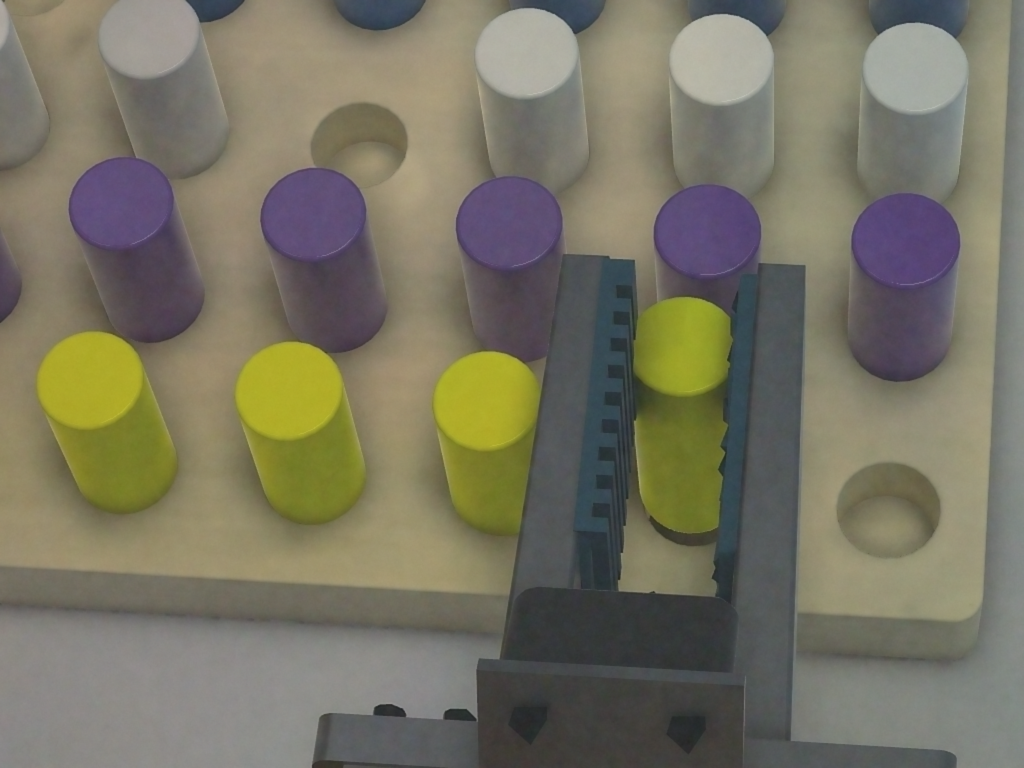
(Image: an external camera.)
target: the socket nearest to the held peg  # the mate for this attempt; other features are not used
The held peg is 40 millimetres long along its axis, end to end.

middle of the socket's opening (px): [694, 498]
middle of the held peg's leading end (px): [692, 487]
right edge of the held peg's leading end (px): [745, 484]
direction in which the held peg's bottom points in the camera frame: [0.07, 0.47, 0.88]
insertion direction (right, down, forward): [0.07, 0.42, 0.90]
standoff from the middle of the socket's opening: 2.7 mm
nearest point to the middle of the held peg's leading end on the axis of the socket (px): [694, 490]
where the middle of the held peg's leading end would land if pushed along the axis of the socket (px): [693, 495]
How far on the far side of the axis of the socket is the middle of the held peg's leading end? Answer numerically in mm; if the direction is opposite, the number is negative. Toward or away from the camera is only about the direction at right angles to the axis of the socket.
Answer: 0.4
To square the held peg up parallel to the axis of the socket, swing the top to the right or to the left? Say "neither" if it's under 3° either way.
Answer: neither
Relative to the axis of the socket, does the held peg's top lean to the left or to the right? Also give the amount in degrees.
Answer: 0°
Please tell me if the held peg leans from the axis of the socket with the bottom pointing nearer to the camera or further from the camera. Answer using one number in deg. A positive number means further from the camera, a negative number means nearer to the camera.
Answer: -3
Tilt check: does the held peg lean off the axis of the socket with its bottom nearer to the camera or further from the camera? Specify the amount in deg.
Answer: nearer, 3°
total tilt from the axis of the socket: 3°
